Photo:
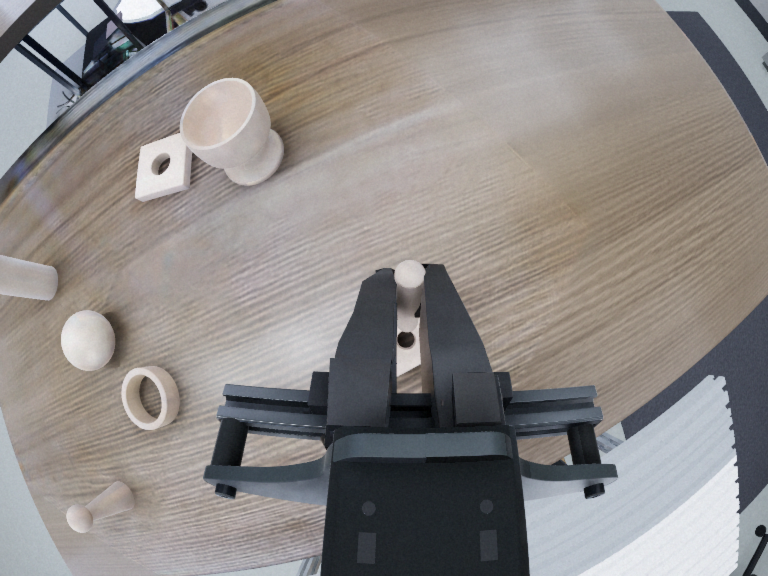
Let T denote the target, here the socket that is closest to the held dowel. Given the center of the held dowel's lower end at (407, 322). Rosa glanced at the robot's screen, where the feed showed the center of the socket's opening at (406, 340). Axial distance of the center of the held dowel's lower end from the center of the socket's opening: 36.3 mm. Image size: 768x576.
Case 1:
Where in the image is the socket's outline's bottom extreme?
(406, 349)

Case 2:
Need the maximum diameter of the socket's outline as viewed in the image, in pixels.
20 px

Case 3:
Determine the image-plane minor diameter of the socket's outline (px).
19 px

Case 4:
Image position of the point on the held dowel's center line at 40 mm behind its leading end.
(408, 284)

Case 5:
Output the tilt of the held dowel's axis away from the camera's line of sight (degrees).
17 deg

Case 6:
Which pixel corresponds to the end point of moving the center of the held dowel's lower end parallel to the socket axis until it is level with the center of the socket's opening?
(406, 323)

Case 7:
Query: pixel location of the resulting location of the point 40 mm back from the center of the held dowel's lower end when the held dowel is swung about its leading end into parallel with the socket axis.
(408, 319)

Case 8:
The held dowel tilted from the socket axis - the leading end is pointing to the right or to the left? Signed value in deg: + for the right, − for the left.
0

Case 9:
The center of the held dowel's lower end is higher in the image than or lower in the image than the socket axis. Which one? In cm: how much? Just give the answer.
Higher, 0.9 cm

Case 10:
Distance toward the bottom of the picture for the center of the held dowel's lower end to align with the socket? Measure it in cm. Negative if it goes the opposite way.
0.9

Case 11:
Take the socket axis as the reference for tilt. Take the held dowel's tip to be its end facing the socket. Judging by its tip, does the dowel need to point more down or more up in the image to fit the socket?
up

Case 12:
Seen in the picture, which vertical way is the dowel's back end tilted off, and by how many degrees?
Up, 16°
